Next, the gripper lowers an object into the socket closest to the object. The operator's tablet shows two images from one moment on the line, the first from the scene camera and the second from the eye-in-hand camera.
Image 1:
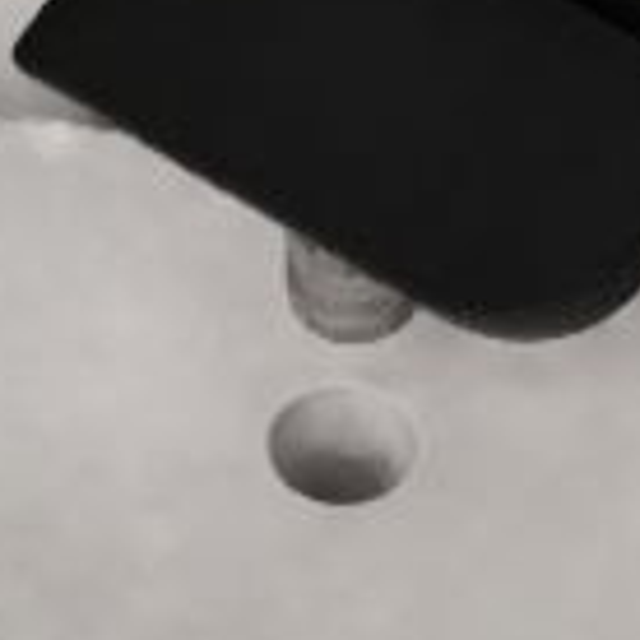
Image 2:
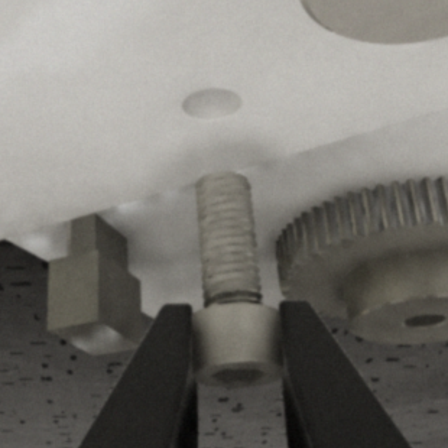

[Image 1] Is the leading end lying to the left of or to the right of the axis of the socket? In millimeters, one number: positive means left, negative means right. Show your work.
Leading end at x=354, y=290, socket at x=342, y=442
Gap along the axis ≈ 12.6 mm
Pushed straight in, it lands at x=353, y=417
Its miss has a component of 10.5 px right
Scale that way ≈ 16.28 px/mm
Offset = 10.5 / 16.28 = 0.6 mm
Final answer: -0.6
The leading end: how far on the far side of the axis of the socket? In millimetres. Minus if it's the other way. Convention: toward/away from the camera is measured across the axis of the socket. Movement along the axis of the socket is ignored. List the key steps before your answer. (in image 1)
Image 1: leading end at x=354, y=290, socket at x=342, y=442
Image 2: leading end at x=222, y=184, socket at x=212, y=105
Let g be the gap along the axis, d the offset away from image 1's camera, and s the offset to the right in image 1
s ≈ 0.6 mm
In image 1 it looks 9.1 mm out along the axis: 0.6 g + 0.8 d = 9.1
In image 2 it looks 11.7 mm out along the axis: 0.85 g + 0.43 d + 0.31 s = 11.7
Solving: g = 12.6 mm, d = 2.0 mm
Final answer: +2.0
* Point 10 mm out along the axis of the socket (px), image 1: x=343, y=342
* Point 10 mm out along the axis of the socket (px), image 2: x=216, y=163
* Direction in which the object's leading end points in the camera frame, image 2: [-0.02, -0.86, 0.51]
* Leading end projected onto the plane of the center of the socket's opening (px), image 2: x=216, y=111
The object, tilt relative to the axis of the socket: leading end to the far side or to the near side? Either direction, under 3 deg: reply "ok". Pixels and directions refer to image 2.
ok
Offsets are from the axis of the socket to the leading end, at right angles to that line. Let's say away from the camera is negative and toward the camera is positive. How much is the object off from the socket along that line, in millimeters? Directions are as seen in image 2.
-2.0 mm
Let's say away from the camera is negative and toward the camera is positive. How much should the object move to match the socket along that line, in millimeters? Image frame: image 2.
+2.0 mm
